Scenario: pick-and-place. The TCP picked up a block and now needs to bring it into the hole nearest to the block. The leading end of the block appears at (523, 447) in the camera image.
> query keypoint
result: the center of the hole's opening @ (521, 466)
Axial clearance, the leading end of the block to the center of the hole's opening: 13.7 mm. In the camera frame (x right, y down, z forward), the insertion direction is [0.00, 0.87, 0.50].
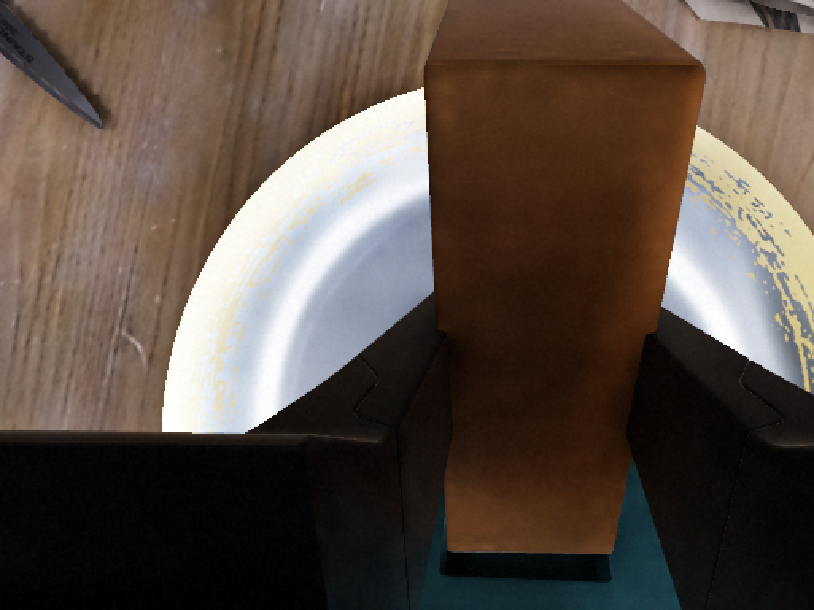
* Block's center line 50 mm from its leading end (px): (532, 279)
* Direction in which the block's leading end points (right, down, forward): [0.00, 0.86, 0.50]
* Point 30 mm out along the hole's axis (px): (527, 382)

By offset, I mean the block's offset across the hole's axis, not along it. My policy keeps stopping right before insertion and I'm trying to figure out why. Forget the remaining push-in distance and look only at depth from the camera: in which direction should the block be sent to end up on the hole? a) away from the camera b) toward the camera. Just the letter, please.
a

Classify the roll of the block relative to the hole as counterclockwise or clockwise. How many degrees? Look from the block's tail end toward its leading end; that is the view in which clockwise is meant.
Counterclockwise, 1°

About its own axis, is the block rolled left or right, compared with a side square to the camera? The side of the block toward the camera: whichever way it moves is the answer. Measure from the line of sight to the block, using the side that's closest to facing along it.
Right
